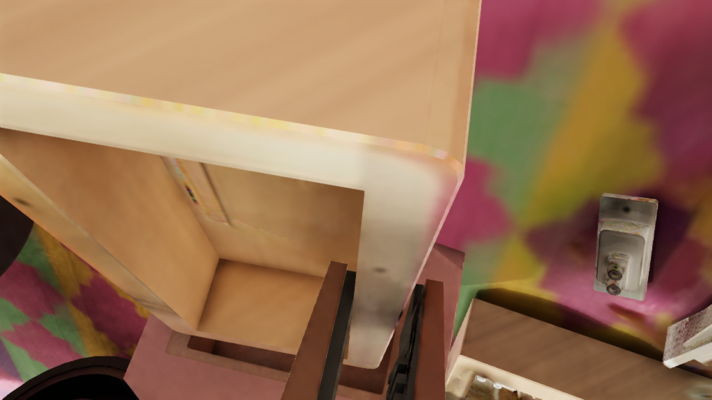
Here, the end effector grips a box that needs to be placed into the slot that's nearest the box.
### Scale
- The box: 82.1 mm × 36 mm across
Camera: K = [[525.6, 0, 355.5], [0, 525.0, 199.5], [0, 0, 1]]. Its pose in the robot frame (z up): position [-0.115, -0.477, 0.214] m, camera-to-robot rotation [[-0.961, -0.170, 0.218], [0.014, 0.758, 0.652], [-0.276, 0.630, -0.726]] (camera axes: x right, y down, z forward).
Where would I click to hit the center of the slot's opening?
[294, 323]

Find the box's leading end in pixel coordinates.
[285, 307]

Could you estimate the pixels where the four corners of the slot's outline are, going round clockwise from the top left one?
[218, 261], [402, 298], [382, 395], [186, 347]

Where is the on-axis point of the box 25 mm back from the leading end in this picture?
[279, 289]

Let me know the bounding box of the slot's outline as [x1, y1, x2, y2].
[186, 261, 402, 395]

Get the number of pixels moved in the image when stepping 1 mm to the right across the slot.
2.3

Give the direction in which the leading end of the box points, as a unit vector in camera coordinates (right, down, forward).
[-0.03, 0.44, 0.90]

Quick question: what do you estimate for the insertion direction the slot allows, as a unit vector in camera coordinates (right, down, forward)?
[0.12, 0.47, 0.88]

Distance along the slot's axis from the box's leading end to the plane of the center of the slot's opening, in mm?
12.2 mm

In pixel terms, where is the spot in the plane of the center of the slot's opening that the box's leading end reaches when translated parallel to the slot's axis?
[292, 315]

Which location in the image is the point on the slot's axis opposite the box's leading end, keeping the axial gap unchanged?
[287, 315]

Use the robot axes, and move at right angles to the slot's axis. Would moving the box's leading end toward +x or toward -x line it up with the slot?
-x

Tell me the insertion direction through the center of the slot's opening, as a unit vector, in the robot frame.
[0.00, 0.93, -0.38]

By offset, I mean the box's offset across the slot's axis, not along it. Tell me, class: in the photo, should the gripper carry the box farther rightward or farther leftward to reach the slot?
It should carry it farther rightward.

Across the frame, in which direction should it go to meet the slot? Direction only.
right

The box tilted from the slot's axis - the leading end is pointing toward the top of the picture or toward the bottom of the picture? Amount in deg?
2° up

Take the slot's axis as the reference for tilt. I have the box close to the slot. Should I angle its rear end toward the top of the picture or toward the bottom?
Top

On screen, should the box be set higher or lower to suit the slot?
lower

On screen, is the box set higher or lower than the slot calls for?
higher

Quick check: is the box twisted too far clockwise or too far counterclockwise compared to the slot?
counterclockwise

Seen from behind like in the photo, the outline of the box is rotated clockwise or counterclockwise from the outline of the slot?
counterclockwise

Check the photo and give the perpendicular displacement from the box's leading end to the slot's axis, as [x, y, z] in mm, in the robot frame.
[-1.9, 1.2, 2.9]

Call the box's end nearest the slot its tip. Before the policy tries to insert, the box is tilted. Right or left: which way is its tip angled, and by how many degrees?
Left, 9 degrees

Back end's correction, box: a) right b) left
b
